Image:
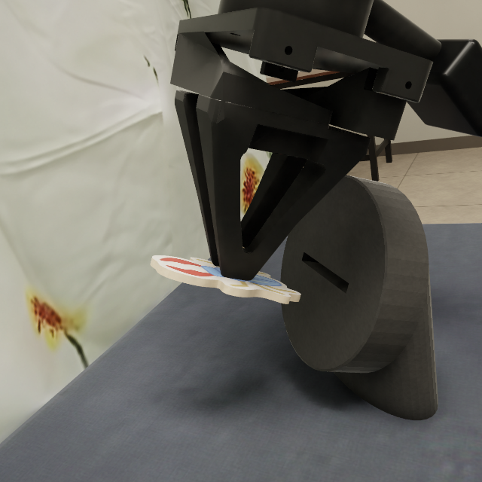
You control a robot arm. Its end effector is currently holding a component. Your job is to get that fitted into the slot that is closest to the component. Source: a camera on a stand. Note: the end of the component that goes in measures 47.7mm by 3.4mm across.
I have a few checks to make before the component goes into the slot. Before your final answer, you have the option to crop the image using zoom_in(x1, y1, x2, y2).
zoom_in(110, 180, 400, 470)
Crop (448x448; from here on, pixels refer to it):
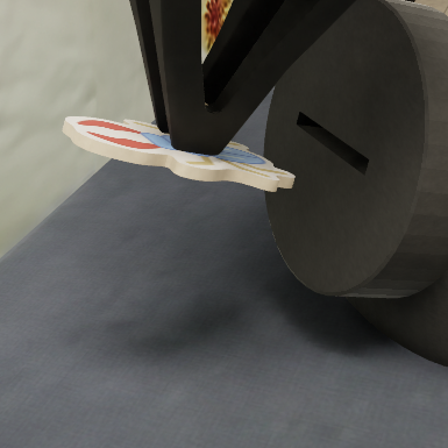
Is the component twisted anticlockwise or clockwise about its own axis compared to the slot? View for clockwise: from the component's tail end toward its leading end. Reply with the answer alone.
anticlockwise
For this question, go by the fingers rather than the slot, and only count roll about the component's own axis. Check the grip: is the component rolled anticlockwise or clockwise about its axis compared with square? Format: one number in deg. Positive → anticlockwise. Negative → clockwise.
9
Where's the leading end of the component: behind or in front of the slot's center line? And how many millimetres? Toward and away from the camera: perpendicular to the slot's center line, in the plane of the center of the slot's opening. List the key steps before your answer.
Leading end at (267, 164), slot at (329, 140)
Gap along the axis ≈ 24.8 mm
Pushed straight in, it lands at (334, 172)
Its miss has a component of 9.0 px toward the viewer
Scale that way ≈ 1.59 px/mm
Offset = 9.0 / 1.59 = 5.7 mm
Answer: 5.7 mm in front
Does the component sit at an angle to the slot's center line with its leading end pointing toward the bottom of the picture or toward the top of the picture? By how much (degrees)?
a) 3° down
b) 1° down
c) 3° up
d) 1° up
a
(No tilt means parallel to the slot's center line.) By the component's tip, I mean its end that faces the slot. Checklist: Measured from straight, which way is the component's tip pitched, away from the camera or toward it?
The tip is pitched 9° away from the camera.
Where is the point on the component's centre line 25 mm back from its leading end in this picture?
(199, 153)
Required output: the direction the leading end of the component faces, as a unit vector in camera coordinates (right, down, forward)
[0.85, 0.18, 0.49]
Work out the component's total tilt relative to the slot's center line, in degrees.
9
